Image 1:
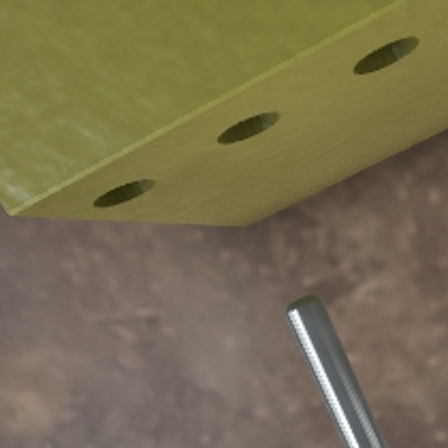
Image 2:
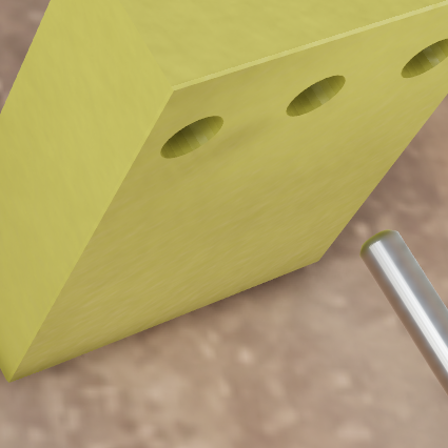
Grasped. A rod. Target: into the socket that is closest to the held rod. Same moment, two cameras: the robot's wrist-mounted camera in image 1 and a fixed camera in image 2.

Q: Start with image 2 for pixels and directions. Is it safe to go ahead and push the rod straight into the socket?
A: No. Move the rod 4.2 mm to the right and 1.5 mm further from the camera. Then guide it straight in.
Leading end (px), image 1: [299, 299]
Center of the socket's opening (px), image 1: [249, 128]
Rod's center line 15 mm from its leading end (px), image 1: [336, 379]
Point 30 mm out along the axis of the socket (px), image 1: [326, 307]
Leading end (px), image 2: [375, 238]
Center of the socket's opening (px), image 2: [315, 95]
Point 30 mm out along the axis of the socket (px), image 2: [408, 242]
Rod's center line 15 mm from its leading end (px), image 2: [424, 315]
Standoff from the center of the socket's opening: 26.8 mm
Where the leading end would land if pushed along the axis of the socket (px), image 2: [292, 106]
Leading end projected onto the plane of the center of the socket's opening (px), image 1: [229, 140]
